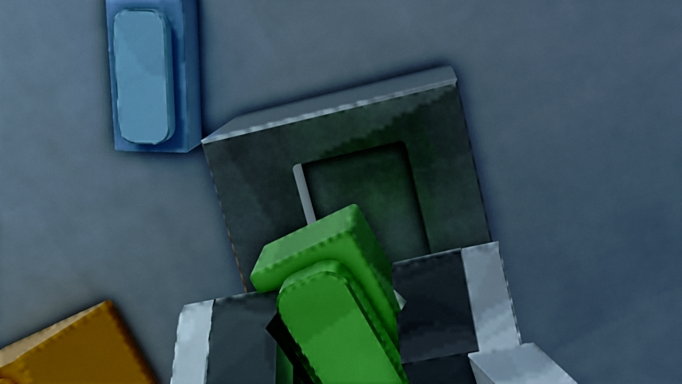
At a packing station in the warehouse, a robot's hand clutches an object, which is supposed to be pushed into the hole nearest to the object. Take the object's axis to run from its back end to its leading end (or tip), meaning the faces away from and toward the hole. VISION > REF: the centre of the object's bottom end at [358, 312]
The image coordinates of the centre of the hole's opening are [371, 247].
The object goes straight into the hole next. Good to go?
Not yet. Tilt the object's back end 5 degrees toward the camera, pivoting on its leading end. Roll it 14 degrees clockwise, as seen from its back end. Shift the object 0.002 m toward the camera. Then guide it straight in.
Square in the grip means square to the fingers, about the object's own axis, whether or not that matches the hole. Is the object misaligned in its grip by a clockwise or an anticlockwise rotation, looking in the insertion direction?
Anticlockwise
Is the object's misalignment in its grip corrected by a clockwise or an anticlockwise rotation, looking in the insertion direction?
Clockwise
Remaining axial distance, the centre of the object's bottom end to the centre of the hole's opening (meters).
0.026 m
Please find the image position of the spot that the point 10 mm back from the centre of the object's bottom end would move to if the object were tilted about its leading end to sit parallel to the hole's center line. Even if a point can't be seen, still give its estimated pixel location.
[353, 340]
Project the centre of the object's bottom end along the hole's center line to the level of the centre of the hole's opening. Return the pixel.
[369, 257]
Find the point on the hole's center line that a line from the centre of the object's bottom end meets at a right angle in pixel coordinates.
[361, 300]
